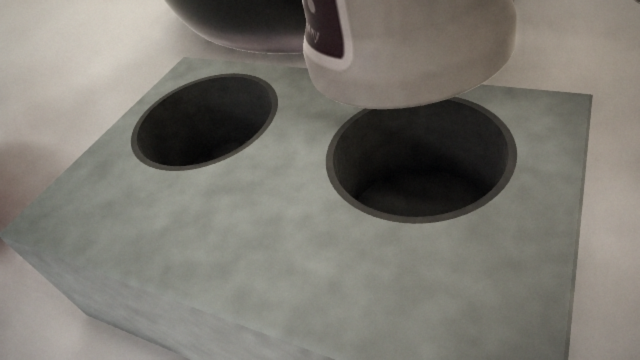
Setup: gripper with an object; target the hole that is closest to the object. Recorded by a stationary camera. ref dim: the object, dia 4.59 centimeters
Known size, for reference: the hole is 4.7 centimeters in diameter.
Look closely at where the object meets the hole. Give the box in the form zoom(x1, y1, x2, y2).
zoom(250, 0, 590, 340)
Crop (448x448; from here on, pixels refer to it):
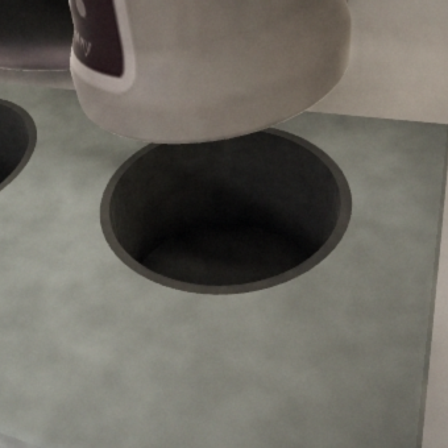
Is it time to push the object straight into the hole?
No. Tilt the object's top 3° right and 5° to the near side, pivoting on its bottom. Move the object 0.12 cm right. Then slide it straight in.
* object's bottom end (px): (207, 71)
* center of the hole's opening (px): (220, 197)
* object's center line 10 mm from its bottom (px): (201, 15)
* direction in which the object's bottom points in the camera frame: [0.23, 0.74, 0.64]
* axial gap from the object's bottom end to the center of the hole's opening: 3.00 cm
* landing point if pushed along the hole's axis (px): (214, 198)
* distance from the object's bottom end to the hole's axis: 0.12 cm
